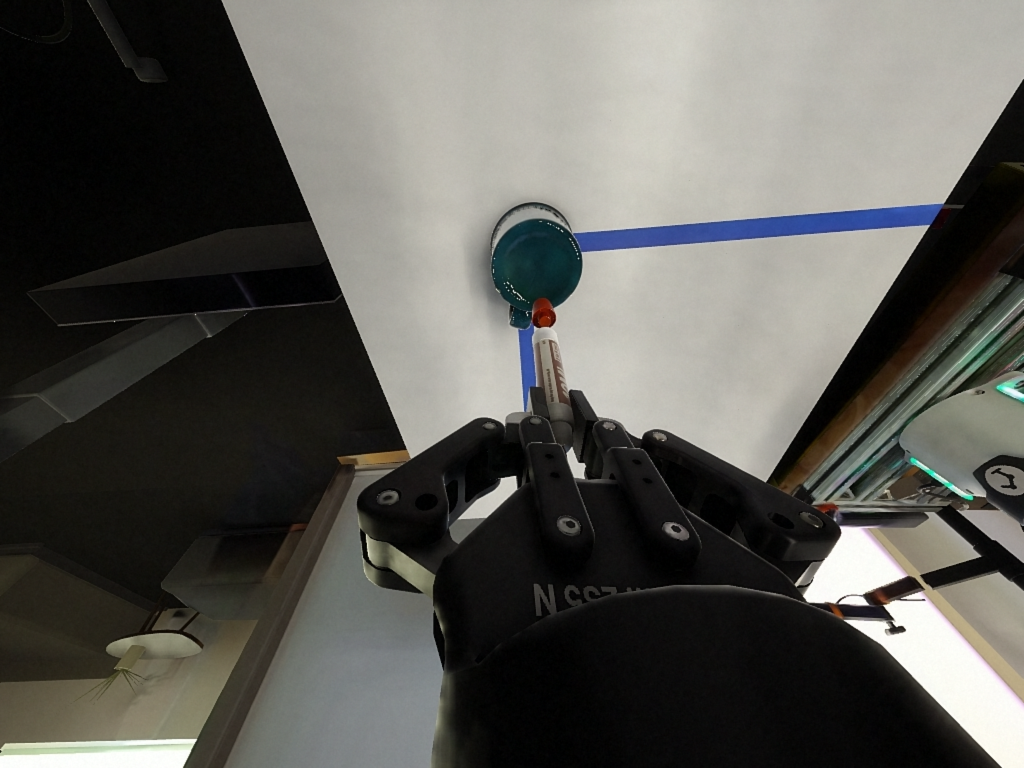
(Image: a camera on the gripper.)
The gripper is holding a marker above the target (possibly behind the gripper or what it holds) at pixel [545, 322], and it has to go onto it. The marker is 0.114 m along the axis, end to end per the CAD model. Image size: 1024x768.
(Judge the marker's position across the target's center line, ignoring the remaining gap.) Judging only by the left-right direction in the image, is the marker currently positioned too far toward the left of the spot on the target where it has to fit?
Yes
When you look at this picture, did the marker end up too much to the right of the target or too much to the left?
left
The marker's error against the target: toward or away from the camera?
Away
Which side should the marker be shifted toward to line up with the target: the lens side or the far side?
the lens side
